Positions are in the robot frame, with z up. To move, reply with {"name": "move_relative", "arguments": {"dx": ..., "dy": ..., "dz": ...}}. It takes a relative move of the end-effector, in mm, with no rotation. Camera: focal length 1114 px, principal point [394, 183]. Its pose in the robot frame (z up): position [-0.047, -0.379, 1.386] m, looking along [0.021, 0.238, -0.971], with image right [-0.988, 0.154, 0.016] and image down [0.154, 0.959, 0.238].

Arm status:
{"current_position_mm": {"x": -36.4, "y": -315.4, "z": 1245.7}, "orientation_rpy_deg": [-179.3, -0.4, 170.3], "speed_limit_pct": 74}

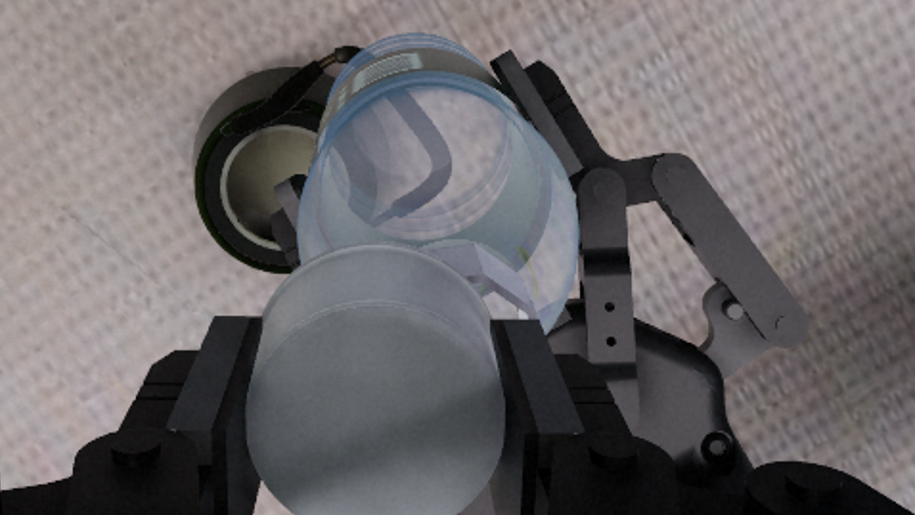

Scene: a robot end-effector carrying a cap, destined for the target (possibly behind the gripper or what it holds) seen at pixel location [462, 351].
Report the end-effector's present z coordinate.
1245.7
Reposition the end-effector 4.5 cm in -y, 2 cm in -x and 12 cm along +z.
{"name": "move_relative", "arguments": {"dx": -20.0, "dy": -45.0, "dz": 120.0}}
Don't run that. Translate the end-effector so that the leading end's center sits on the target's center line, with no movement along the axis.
{"name": "move_relative", "arguments": {"dx": -12.5, "dy": 11.4, "dz": 0.0}}
